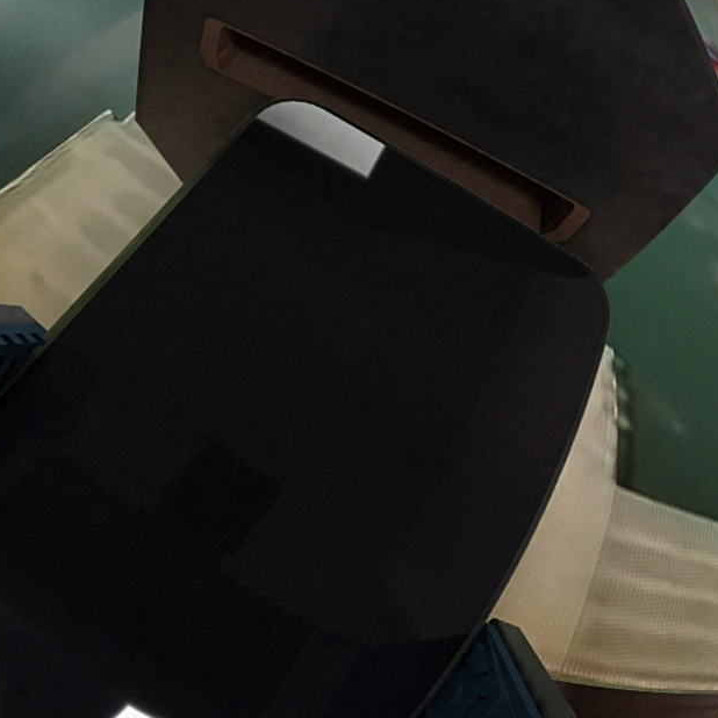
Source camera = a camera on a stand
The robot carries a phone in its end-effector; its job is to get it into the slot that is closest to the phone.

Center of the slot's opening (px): x=392, y=133
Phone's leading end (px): x=450, y=194
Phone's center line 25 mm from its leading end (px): x=394, y=299
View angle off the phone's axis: 52°
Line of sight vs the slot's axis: 38°
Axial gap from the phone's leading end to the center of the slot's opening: 6 mm
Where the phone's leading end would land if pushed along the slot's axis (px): x=455, y=175
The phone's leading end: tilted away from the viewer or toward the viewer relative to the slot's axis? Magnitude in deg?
Toward, 10°
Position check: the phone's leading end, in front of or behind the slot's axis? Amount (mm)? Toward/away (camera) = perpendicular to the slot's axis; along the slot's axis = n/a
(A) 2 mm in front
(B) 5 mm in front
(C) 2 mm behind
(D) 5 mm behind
D
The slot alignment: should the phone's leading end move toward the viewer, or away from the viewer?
Toward
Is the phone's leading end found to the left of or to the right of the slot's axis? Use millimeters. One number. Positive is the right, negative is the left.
+15
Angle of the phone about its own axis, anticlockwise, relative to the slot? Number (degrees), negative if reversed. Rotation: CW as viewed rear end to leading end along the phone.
+1
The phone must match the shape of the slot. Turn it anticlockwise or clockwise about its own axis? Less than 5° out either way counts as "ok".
ok
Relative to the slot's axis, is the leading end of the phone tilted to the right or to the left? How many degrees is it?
Right, 7°
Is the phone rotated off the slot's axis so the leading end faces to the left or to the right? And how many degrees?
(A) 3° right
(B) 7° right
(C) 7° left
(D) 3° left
B
